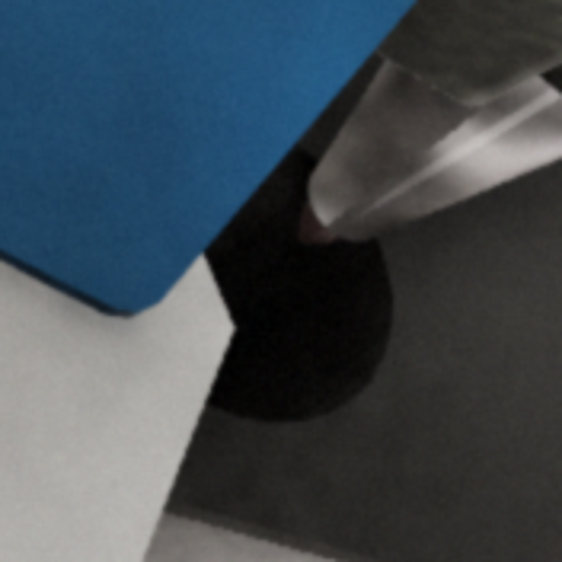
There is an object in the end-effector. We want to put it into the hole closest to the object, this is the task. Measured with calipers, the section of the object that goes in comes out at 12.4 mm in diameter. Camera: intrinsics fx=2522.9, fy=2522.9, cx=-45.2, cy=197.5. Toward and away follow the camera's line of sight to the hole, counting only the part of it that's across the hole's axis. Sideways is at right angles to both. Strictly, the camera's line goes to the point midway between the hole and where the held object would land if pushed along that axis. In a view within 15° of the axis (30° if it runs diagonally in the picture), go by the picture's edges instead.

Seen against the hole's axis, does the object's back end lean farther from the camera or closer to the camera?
farther
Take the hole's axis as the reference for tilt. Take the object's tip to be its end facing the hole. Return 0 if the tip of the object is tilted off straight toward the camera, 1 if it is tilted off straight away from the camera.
0
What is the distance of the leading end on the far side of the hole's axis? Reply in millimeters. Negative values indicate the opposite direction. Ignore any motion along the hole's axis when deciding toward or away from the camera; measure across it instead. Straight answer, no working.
2.9
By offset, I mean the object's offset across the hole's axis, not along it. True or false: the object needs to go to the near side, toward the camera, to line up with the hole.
True
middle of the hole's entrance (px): (246, 264)
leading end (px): (303, 237)
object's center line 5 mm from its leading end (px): (374, 178)
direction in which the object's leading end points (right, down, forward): [-0.44, 0.47, 0.77]
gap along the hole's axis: 0.3 mm
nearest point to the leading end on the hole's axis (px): (249, 260)
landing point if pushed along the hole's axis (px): (299, 240)
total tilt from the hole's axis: 3°
